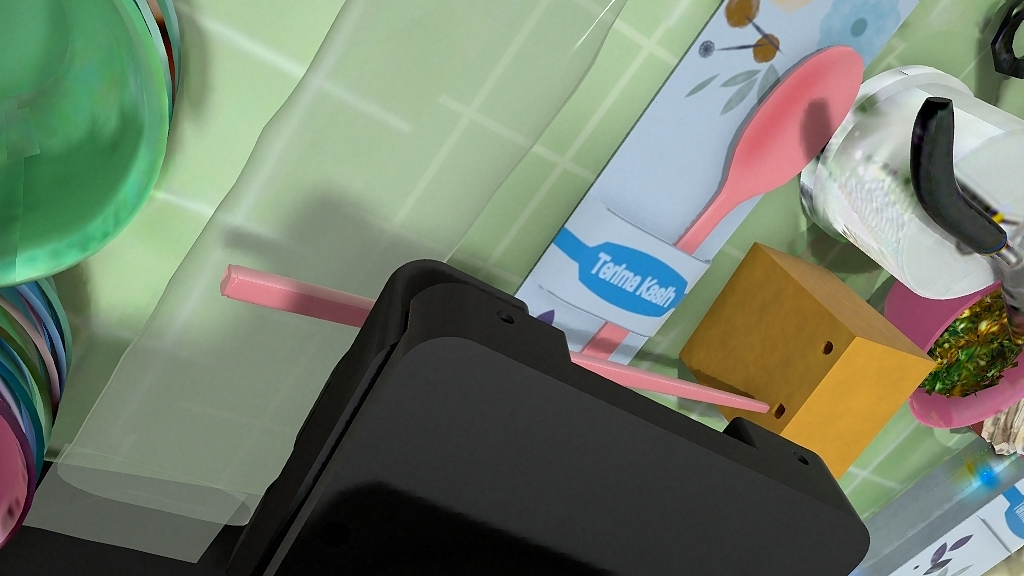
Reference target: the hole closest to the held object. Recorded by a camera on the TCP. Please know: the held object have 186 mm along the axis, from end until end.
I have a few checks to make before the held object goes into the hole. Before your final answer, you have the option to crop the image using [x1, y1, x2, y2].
[680, 350, 790, 460]
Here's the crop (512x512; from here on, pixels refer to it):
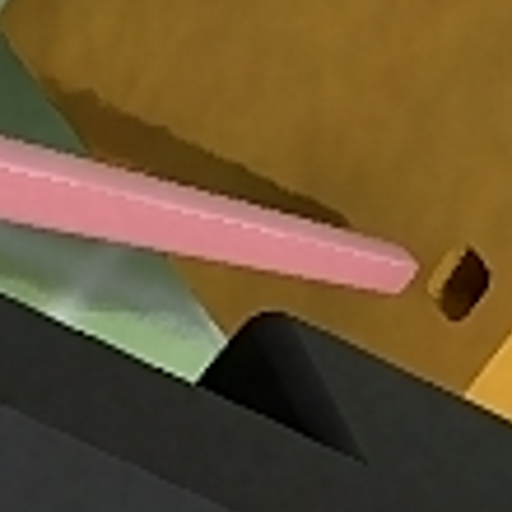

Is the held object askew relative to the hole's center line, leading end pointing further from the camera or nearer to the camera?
further

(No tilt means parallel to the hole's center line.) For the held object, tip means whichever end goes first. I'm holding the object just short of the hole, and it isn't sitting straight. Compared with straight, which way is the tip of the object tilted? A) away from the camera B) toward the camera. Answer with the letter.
A

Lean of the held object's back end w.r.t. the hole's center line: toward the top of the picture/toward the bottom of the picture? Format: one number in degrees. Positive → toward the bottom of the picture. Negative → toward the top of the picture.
0

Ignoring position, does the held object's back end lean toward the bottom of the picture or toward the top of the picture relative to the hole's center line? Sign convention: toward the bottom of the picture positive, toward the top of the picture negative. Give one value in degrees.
0

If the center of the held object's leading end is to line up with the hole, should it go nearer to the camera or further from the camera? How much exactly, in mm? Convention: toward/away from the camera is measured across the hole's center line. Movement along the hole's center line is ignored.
3.5 mm nearer

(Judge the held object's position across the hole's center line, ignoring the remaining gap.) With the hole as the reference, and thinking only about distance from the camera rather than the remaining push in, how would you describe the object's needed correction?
Closer to the camera
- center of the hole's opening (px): (458, 282)
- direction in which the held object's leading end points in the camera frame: [0.79, 0.23, 0.57]
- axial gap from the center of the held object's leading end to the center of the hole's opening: 2.9 mm
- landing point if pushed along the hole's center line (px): (422, 276)
